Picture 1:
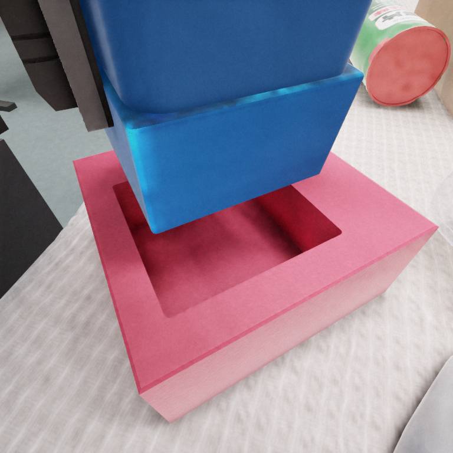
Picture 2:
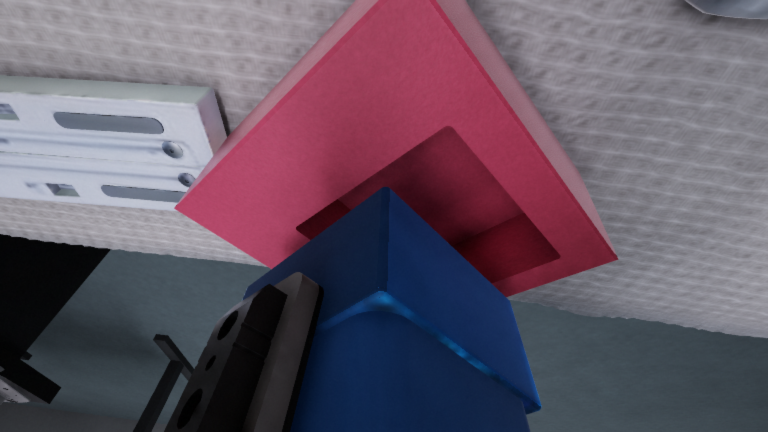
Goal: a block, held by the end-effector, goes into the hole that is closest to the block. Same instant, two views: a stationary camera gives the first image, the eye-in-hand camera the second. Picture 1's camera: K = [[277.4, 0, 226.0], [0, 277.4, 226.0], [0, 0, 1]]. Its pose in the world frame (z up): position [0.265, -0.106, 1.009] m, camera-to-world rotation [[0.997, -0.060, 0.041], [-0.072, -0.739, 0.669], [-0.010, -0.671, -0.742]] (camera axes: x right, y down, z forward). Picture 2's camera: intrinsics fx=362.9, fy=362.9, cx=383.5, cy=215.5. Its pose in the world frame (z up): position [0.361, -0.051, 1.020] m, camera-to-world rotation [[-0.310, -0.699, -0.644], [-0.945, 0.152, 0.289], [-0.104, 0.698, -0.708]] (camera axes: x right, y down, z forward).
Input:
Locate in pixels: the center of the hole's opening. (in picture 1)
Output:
(217, 207)

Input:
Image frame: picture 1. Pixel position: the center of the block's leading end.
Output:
(205, 143)

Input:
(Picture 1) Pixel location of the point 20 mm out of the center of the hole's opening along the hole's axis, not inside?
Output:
(215, 165)

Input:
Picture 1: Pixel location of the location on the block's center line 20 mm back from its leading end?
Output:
(205, 93)

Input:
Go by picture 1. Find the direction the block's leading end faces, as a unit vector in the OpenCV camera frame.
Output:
[-0.07, 0.59, 0.80]

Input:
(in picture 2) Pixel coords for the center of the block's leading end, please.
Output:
(379, 295)

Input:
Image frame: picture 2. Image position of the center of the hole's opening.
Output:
(426, 242)

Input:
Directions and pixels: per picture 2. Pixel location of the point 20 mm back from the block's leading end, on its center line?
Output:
(376, 349)

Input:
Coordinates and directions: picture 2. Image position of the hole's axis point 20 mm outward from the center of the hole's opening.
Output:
(424, 289)

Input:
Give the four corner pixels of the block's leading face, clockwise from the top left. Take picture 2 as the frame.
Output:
(245, 288), (386, 184), (511, 302), (374, 365)

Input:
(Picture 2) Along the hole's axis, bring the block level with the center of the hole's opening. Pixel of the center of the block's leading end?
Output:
(384, 254)

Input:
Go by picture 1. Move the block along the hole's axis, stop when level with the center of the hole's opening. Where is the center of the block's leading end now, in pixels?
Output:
(207, 181)

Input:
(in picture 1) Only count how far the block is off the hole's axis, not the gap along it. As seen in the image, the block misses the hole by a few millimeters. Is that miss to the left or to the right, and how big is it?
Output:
To the left, 3.4 mm

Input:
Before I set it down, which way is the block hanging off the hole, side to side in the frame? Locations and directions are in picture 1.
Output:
Left

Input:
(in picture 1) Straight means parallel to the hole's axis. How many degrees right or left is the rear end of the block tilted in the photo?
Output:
4° right.

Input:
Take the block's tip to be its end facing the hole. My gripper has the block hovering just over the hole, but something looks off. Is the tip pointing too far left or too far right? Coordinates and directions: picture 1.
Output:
Too far left.

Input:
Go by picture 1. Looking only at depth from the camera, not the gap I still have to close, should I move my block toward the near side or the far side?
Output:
Toward the near side.

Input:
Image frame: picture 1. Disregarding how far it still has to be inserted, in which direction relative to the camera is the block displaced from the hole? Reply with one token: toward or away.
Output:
away

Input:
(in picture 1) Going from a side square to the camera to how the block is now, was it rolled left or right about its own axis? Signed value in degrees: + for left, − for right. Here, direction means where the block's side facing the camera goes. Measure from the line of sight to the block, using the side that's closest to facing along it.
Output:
-26

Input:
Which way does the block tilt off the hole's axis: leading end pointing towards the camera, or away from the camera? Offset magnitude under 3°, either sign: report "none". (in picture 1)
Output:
Away

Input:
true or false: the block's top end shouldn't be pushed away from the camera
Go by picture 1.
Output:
false
